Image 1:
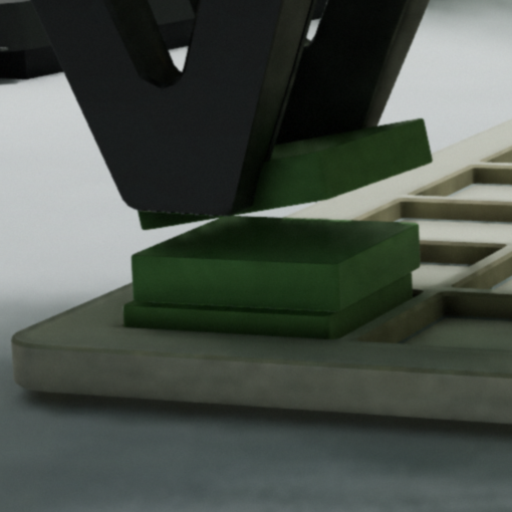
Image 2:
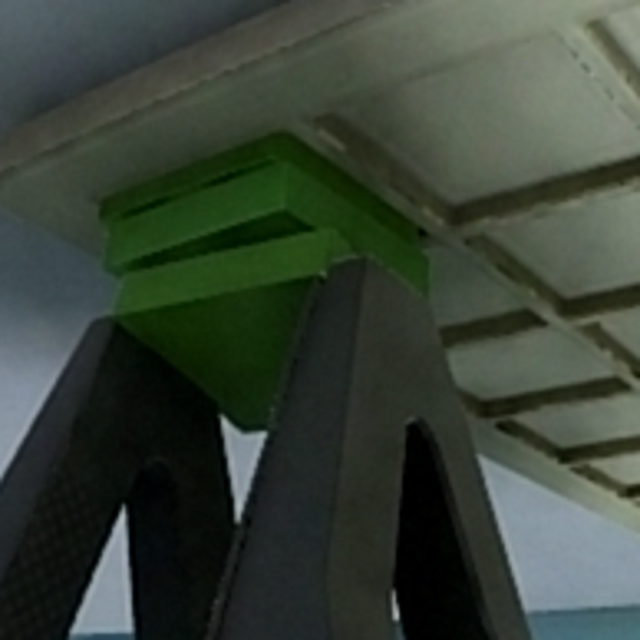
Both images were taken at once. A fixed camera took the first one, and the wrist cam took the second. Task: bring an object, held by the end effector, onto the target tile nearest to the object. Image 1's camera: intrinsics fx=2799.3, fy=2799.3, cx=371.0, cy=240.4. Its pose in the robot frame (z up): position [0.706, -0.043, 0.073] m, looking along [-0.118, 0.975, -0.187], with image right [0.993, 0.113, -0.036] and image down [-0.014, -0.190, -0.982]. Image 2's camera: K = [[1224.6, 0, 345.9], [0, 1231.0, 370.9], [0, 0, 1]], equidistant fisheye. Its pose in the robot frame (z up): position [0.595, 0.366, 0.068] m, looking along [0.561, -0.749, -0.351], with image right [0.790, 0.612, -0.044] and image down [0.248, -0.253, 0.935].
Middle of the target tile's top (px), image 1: (277, 238)
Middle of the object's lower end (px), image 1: (289, 196)
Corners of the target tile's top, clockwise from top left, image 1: (127, 254), (223, 214), (421, 221), (337, 264)
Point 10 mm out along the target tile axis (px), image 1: (273, 151)
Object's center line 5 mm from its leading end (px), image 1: (280, 153)
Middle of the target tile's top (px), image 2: (266, 286)
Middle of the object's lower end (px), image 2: (287, 319)
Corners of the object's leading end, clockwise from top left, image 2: (121, 273), (333, 225), (448, 365), (251, 394)
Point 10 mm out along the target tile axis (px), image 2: (259, 375)
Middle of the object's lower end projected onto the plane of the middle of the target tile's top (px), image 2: (289, 281)
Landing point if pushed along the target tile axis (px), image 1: (291, 233)
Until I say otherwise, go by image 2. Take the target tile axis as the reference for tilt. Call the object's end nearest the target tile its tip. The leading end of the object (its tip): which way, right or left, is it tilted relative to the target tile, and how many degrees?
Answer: Right, 7°
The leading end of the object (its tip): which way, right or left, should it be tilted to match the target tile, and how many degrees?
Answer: Left, 7°
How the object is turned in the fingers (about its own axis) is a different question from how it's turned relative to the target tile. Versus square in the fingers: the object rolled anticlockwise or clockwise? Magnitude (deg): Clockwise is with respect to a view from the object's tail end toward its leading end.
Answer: Clockwise, 2 degrees
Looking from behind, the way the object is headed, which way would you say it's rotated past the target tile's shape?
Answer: Clockwise.
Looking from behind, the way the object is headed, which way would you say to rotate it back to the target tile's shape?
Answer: Counterclockwise.
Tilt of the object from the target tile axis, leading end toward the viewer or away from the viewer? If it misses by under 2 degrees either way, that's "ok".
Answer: Away
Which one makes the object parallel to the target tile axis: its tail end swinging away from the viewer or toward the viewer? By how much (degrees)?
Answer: Away, 9 degrees
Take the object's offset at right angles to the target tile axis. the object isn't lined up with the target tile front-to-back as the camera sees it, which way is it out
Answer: forward, toward the camera
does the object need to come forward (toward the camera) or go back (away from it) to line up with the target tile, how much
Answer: back, 2 mm
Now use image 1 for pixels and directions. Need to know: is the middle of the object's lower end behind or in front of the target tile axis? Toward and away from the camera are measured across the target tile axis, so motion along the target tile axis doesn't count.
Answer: Behind
